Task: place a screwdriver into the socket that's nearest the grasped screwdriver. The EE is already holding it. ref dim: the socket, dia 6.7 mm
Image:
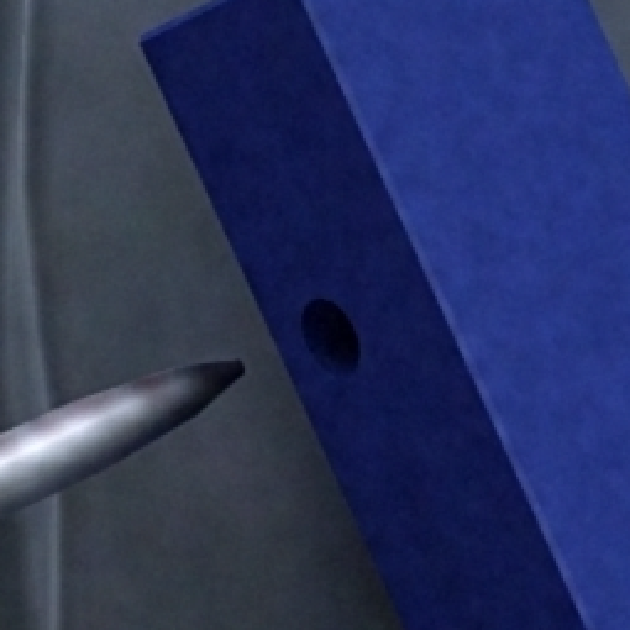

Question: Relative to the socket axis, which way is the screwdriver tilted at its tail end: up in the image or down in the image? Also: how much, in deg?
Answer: Up, 1 degree

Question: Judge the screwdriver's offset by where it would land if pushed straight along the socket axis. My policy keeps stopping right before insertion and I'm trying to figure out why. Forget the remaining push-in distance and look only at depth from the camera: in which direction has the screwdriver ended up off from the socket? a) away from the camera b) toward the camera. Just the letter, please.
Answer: b

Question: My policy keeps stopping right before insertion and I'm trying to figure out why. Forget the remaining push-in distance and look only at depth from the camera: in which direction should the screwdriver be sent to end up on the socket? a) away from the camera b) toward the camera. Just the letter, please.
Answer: a
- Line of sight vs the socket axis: 54 degrees
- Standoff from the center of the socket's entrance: 10.1 mm
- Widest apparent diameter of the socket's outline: 85 px
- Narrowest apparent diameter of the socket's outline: 50 px
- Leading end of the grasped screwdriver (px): (238, 366)
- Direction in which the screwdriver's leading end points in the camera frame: [0.72, -0.30, 0.63]
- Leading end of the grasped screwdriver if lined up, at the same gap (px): (237, 384)
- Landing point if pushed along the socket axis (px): (331, 320)
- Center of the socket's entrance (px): (330, 337)
